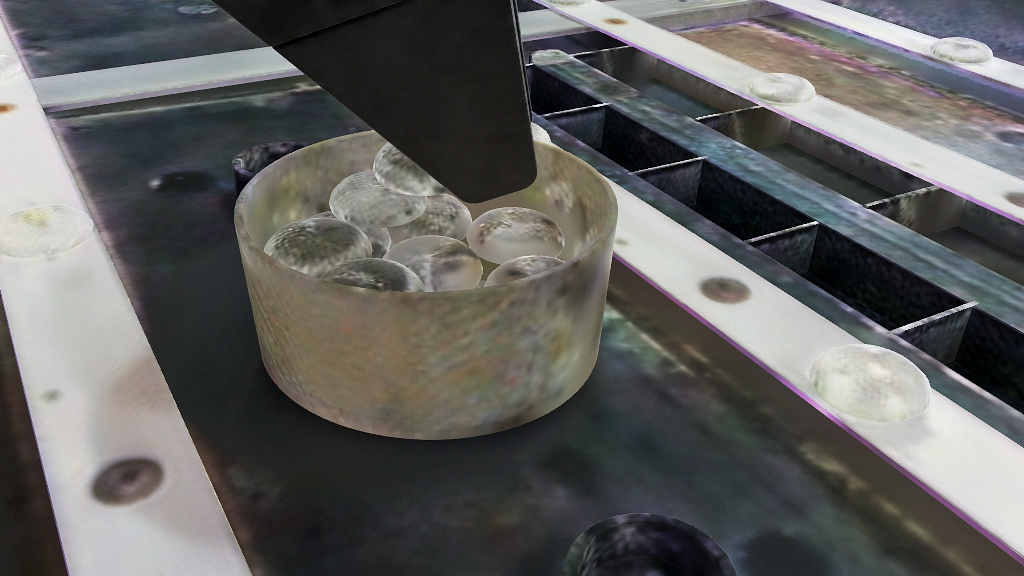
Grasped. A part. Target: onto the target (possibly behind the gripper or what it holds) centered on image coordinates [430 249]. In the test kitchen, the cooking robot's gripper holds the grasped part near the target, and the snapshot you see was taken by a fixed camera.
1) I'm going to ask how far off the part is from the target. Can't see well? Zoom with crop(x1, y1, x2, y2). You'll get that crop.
crop(330, 70, 540, 280)
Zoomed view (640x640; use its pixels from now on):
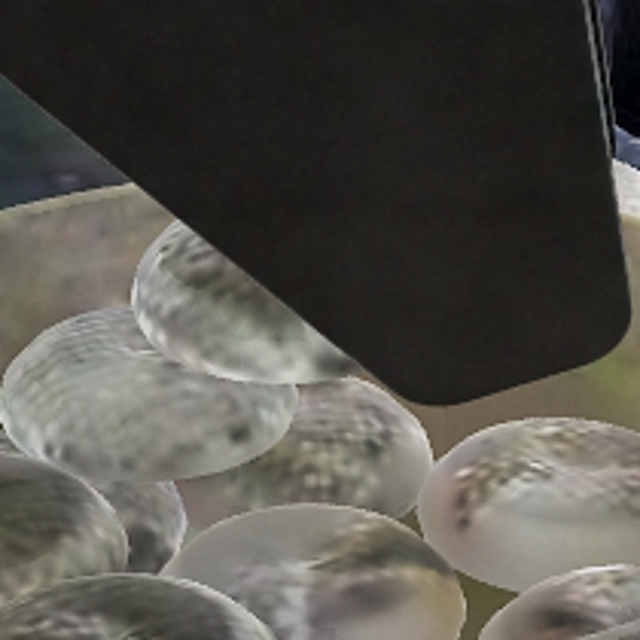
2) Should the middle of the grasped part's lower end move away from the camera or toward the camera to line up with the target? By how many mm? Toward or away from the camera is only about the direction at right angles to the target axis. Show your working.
Leading end at (297, 305), target at (305, 546)
Gap along the axis ≈ 11.1 mm
Pushed straight on, it lands at (302, 508)
Its miss has a component of 37.8 px away from the camera
Scale that way ≈ 9.66 px/mm
Offset = 37.8 / 9.66 = 3.9 mm
Answer: toward, 3.9 mm
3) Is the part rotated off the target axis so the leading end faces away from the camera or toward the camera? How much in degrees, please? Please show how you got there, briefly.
Leading end at (297, 305)
10 mm back along its center line: (284, 113)
If it were straight, that would be at (291, 107)
The difference has a component of 5.1 px toward the camera
At about 7.75 px/mm, that's 5.1 / 7.75 = 0.7 mm
Its back end leans asin(0.7 / 10) = 4° that way, so its leading end points away from the camera
Answer: away, 4°
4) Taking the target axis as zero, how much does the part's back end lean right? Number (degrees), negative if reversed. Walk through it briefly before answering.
Leading end at (297, 305)
10 mm back along its center line: (284, 113)
If it were straight, that would be at (291, 107)
The difference has a component of 7.6 px left
At about 21.65 px/mm, that's 7.6 / 21.65 = 0.4 mm
Its back end leans asin(0.4 / 10) = 2° that way, so its leading end points right
Answer: -2
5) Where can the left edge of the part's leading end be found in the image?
(132, 313)
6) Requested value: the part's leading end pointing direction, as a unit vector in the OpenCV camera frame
[0.01, 0.82, 0.58]
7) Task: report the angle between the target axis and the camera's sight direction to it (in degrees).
61°
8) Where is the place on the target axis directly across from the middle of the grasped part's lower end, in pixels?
(300, 339)
